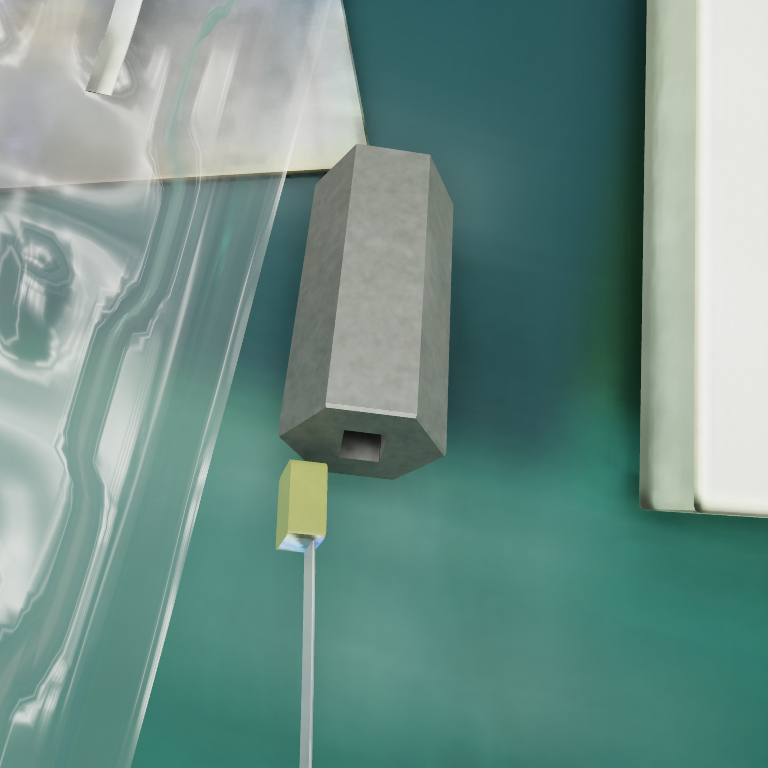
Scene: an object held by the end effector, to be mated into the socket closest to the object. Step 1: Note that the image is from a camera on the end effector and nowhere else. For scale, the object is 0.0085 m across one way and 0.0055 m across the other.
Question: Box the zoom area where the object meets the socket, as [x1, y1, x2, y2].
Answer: [130, 418, 480, 768]
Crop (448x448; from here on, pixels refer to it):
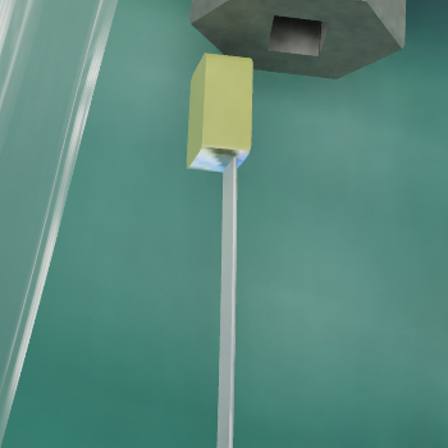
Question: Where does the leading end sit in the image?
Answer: (221, 66)
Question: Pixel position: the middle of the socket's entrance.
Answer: (297, 36)
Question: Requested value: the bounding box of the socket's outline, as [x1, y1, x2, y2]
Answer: [267, 15, 329, 56]
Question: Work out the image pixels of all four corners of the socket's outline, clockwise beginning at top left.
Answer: (274, 15), (329, 22), (319, 56), (267, 50)
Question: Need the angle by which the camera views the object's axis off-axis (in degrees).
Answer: 67
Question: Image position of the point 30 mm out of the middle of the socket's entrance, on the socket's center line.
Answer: (273, 303)
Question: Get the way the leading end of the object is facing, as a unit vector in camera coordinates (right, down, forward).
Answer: [-0.01, -0.87, 0.49]
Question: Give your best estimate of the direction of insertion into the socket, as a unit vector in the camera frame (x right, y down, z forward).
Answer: [0.07, -0.86, 0.51]
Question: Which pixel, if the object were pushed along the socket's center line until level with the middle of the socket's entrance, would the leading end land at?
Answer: (224, 41)
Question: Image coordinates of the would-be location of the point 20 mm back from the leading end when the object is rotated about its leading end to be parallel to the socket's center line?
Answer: (199, 237)
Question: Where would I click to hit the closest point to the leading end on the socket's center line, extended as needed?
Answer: (295, 62)
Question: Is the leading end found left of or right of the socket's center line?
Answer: left
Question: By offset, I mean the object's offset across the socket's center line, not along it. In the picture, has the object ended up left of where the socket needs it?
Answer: Yes
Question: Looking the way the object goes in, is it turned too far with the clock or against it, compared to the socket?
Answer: With it
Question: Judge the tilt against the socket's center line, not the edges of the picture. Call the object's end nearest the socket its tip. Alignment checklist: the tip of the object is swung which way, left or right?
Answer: left
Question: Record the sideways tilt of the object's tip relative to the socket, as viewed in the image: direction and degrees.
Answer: Left, 5°
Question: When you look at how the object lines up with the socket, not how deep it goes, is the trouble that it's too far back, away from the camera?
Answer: Yes
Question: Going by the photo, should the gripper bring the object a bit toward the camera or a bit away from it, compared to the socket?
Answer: A bit toward the camera, 3.3 mm.
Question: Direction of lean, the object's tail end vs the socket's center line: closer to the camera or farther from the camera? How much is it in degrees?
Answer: 1 degree farther
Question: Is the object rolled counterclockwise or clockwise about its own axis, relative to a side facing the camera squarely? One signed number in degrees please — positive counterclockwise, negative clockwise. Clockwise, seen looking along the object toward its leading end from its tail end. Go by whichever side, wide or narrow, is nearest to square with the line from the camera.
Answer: -12
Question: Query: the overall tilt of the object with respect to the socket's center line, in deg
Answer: 5
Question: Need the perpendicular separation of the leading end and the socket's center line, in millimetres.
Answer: 9.0
